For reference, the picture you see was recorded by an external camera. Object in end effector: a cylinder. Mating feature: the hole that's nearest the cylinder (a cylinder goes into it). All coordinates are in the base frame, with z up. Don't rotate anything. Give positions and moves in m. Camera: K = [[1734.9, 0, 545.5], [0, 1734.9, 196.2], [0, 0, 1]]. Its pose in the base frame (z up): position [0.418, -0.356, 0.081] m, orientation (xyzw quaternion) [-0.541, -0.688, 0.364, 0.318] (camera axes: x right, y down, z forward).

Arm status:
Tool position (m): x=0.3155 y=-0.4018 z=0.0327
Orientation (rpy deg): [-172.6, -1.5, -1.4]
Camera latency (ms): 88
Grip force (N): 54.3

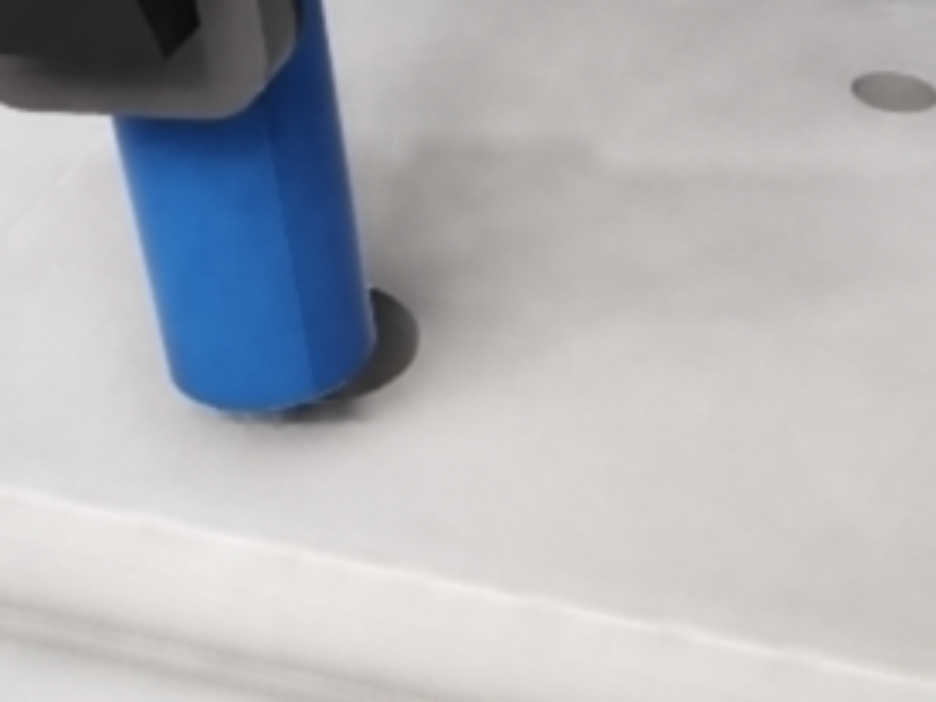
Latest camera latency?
88 ms
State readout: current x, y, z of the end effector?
x=0.3155 y=-0.4018 z=0.0327
